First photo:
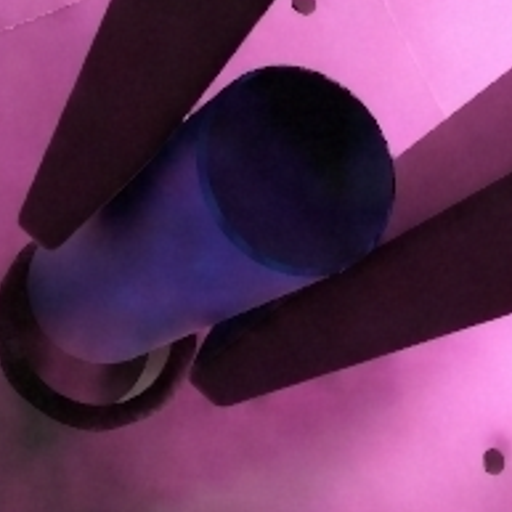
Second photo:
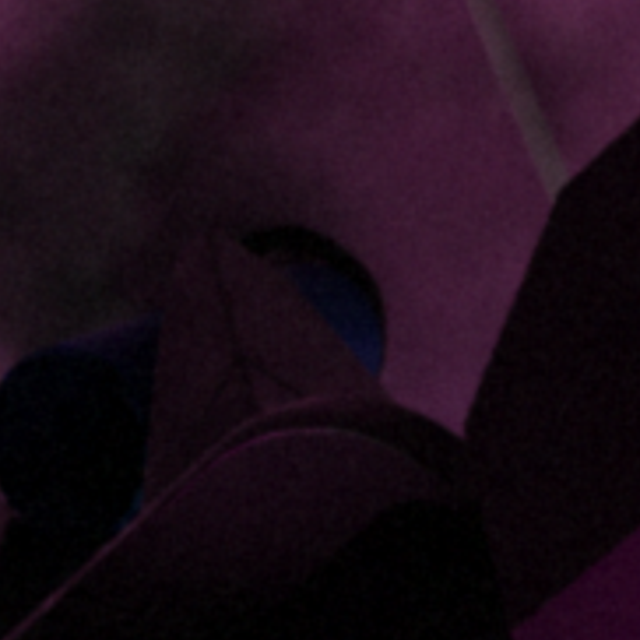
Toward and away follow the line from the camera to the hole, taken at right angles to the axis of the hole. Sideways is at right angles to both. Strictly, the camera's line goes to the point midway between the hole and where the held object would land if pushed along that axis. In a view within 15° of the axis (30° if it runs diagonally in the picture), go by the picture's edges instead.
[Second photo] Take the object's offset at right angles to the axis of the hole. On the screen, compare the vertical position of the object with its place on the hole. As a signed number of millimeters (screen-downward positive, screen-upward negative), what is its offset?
+2 mm
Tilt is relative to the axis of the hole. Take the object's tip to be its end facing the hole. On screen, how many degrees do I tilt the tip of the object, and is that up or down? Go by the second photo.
2°, up
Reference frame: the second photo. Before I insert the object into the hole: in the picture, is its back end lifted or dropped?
Lifted
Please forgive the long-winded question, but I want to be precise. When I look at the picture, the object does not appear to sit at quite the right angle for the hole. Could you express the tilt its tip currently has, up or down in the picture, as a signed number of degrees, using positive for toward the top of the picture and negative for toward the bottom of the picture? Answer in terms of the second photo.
-2°
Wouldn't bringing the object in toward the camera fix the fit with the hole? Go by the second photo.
No
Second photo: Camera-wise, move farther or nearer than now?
Farther
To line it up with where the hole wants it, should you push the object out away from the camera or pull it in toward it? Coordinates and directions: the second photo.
Push out
